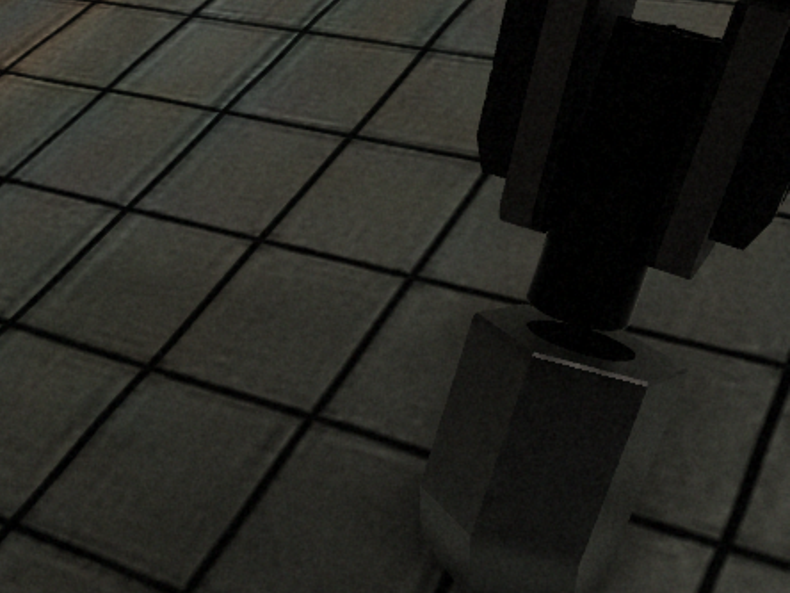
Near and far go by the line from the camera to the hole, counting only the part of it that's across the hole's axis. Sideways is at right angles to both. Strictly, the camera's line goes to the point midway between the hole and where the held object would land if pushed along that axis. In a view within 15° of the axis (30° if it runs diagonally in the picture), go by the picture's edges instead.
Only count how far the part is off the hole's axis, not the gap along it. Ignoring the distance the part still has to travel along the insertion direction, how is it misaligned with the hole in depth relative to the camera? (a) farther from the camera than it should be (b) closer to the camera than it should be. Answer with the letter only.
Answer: a
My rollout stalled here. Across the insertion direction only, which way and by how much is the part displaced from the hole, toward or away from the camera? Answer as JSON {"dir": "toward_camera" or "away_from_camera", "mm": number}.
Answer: {"dir": "away_from_camera", "mm": 3}
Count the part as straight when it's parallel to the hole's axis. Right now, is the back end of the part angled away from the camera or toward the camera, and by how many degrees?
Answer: Toward the camera, 5 degrees
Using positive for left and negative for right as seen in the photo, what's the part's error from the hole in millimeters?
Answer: +2 mm
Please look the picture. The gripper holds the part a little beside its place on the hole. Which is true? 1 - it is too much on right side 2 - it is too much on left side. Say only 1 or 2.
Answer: 2
